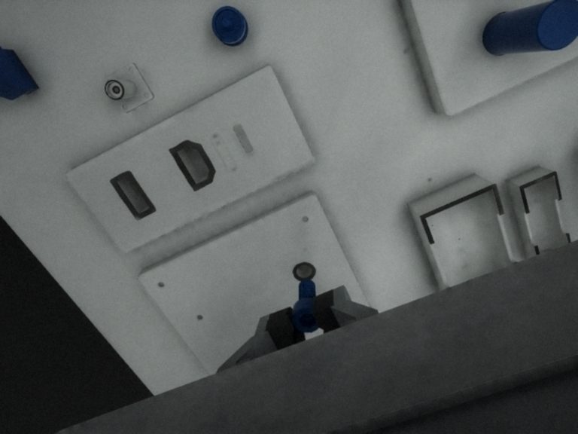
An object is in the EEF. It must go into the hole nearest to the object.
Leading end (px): [307, 286]
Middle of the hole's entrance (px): [304, 272]
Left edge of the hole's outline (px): [296, 272]
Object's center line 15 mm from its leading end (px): [307, 302]
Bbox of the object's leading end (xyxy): [298, 278, 315, 293]
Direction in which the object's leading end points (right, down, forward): [0.05, -0.34, 0.94]
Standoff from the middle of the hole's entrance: 22.1 mm
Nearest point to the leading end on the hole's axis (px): [306, 294]

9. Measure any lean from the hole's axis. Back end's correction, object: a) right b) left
a

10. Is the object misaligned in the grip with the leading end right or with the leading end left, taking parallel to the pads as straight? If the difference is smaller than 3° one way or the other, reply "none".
none

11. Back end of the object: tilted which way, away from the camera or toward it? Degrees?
Toward the camera, 2°

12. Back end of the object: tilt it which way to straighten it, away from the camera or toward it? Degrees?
Away from the camera, 2°

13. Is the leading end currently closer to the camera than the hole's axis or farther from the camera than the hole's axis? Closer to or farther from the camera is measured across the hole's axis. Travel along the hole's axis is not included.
Closer

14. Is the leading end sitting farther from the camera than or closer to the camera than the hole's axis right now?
Closer
